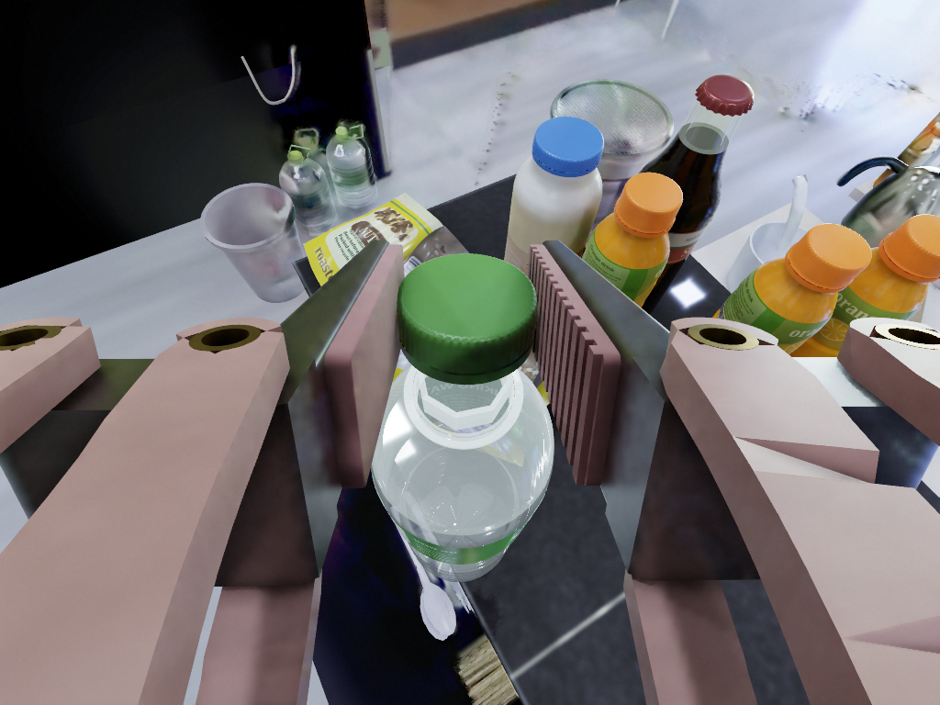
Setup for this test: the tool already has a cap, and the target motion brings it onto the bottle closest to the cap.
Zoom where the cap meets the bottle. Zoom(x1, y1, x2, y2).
zoom(330, 230, 580, 480)
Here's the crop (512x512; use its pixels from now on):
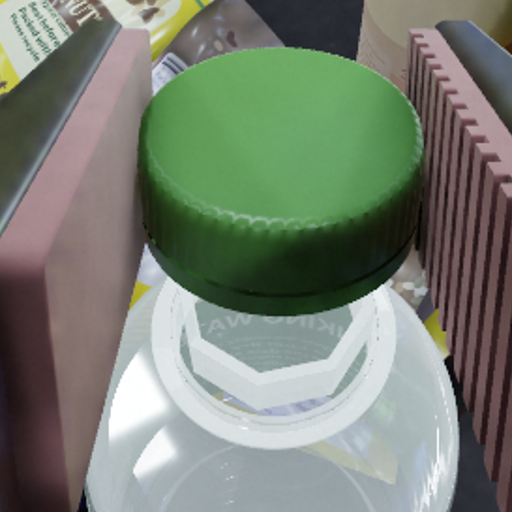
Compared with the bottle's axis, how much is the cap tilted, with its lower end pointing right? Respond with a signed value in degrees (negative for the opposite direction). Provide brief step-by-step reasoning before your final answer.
Lower end at [279, 211]
10 mm back along its center line: [280, 138]
If it were straight, that would be at [281, 157]
The difference has a component of 1.4 px left
At about 10.2 px/mm, that's 1.4 / 10.2 = 0.1 mm
Its rear end leans asin(0.1 / 10) = 1° that way, so its lower end points right
Answer: 1
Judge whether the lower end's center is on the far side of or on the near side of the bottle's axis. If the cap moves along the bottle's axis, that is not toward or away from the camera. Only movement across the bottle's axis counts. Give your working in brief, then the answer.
Lower end at [279, 211], bottle at [275, 291]
Gap along the axis ≈ 14.9 mm
Pushed straight on, it lands at [277, 277]
Its miss has a component of 14.0 px to the far side
Scale that way ≈ 7.49 px/mm
Offset = 14.0 / 7.49 = 1.9 mm
Answer: far side
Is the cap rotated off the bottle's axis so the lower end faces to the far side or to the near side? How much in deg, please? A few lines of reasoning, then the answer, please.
If it were straight, the cap would be seen about 32° from end-on
It's seen about 46° from end-on
Its rear end leans 46 - 32 = 14° to the far side, so its lower end points to the near side
Answer: 14° to the near side
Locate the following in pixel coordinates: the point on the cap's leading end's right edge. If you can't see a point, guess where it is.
[416, 215]
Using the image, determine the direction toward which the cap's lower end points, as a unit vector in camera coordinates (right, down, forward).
[-0.02, 0.70, 0.72]
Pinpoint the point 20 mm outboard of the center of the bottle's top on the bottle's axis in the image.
[278, 200]
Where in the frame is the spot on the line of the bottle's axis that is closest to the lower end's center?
[277, 226]
